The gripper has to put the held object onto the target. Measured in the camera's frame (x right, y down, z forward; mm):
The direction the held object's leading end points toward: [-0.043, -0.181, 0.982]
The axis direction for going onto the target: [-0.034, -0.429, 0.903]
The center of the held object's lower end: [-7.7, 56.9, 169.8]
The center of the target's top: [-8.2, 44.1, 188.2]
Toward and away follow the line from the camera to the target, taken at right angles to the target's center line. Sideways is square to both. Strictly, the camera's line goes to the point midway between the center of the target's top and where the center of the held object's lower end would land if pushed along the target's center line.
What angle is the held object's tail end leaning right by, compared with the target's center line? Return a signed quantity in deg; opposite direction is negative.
0
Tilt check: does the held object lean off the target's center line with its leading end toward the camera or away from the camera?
Away
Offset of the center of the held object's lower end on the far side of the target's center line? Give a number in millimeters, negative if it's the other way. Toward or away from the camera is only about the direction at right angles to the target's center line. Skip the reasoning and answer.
+3.6
